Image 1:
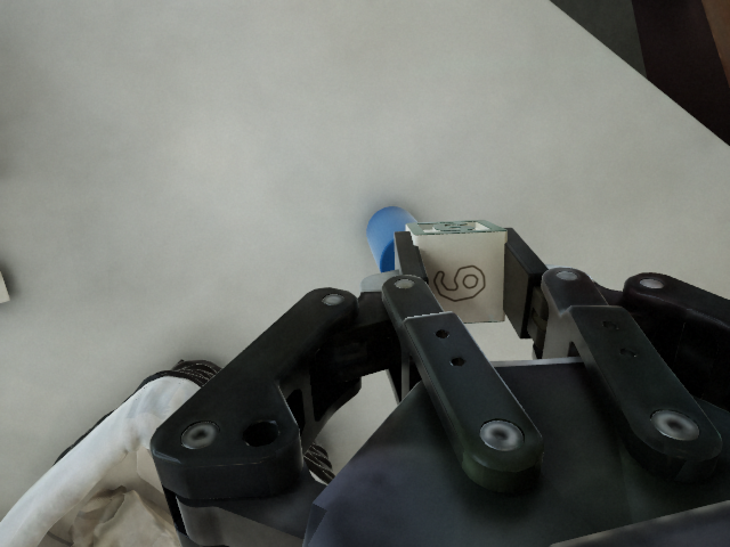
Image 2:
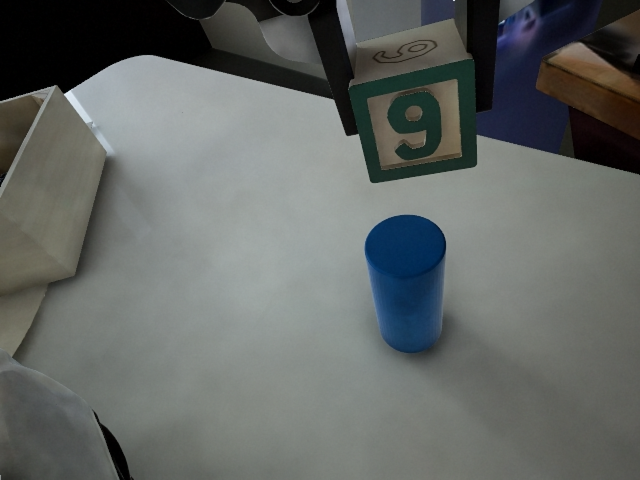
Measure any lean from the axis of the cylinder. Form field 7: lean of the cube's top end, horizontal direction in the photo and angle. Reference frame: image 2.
Left, 5°
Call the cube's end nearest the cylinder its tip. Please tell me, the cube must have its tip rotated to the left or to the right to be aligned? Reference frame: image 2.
To the left.
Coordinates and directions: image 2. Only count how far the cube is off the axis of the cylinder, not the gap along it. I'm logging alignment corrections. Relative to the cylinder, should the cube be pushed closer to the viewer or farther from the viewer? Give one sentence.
It should be pushed closer to the viewer.
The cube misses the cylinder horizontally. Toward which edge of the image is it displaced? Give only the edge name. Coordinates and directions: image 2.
right
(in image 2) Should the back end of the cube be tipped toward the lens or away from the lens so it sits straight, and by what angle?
Toward the lens, 6°
